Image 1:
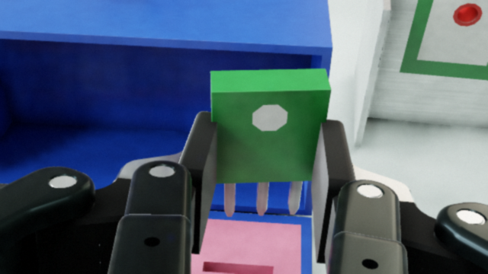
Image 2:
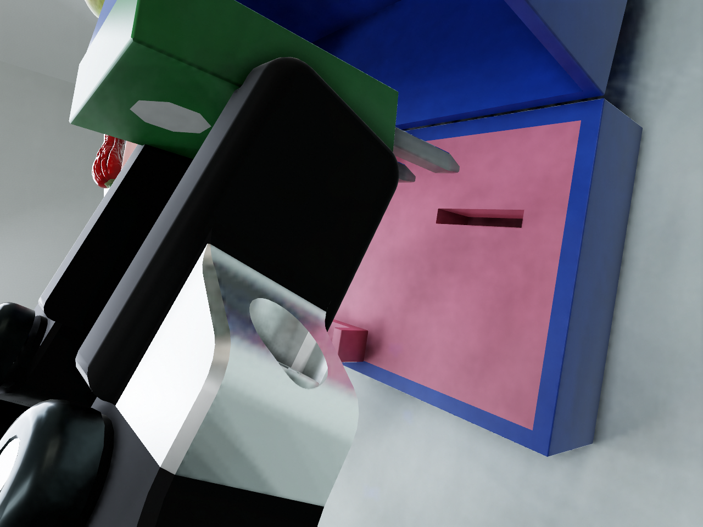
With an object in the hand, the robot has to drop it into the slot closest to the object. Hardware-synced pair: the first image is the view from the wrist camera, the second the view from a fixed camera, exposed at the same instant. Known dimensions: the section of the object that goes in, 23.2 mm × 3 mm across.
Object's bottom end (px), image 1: [261, 214]
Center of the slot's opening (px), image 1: [238, 268]
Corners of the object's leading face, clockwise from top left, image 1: [226, 213], [294, 211], [295, 215], [226, 218]
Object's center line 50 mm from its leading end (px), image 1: [269, 92]
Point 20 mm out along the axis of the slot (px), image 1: [238, 236]
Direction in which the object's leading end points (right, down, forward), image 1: [-0.02, 0.72, 0.69]
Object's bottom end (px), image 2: [413, 179]
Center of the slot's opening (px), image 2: [476, 217]
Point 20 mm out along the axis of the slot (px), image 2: [419, 201]
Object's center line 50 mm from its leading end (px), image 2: [135, 68]
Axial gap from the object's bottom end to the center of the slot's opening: 0.0298 m
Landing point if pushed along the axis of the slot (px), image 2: [503, 208]
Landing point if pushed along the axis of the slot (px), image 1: [258, 264]
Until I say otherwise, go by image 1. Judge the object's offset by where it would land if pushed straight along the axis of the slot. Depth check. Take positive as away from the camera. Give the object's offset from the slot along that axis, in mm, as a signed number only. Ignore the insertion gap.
+1.9
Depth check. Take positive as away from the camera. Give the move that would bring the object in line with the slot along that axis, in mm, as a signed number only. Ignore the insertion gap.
-1.9
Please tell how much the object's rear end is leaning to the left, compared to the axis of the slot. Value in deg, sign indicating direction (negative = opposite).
-1
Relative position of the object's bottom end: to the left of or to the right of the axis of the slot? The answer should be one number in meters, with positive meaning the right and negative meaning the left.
0.0071
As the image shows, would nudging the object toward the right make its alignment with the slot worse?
Yes
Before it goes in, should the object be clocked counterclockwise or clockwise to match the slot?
clockwise
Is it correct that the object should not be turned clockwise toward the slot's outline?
No
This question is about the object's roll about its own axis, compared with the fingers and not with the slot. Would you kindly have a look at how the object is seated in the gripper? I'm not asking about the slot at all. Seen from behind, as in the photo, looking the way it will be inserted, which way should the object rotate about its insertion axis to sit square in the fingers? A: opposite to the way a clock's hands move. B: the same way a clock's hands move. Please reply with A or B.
B
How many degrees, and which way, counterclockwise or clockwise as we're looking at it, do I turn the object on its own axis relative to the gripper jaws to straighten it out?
9 degrees clockwise
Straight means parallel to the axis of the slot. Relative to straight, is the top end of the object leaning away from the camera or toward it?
It leans 3 degrees away from the camera.
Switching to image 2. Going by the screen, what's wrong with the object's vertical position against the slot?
It's high
